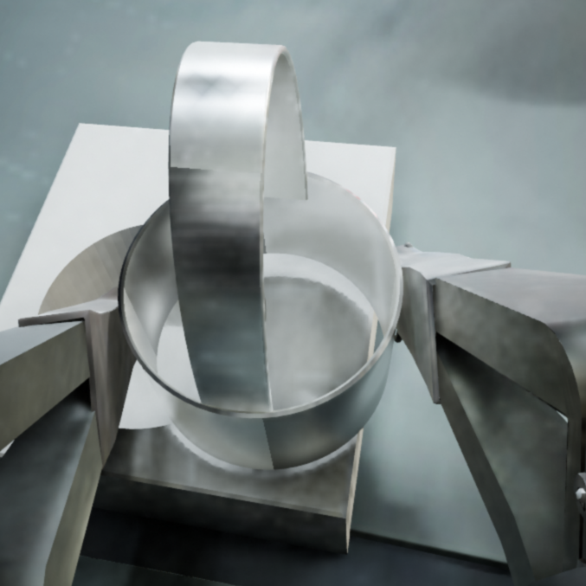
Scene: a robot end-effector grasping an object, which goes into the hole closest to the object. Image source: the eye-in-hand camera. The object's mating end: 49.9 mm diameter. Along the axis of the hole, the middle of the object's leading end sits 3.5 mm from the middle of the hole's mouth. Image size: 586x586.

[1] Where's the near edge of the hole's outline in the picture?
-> x=178, y=421
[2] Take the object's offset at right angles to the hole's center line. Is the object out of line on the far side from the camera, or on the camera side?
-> On the camera side, 19.8 mm.
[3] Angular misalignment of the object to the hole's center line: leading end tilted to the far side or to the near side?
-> Far side
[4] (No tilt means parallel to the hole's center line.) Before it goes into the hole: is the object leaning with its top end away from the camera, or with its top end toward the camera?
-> toward
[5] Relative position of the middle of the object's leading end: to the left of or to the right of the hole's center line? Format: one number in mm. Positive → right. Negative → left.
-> 22.7
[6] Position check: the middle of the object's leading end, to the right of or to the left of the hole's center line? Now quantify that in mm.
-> 22.7 mm right
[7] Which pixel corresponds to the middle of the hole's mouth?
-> x=149, y=316
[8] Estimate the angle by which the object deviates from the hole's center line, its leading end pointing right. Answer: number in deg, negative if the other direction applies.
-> -0.1
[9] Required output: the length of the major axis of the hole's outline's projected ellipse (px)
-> 238
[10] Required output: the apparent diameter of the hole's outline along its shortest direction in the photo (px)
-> 198
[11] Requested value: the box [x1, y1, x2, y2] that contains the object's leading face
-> [153, 250, 388, 469]
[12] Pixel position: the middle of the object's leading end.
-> x=269, y=351
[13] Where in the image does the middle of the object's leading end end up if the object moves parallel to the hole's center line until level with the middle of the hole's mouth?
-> x=271, y=358
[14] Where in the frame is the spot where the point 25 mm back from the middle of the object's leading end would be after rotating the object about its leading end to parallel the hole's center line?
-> x=257, y=289
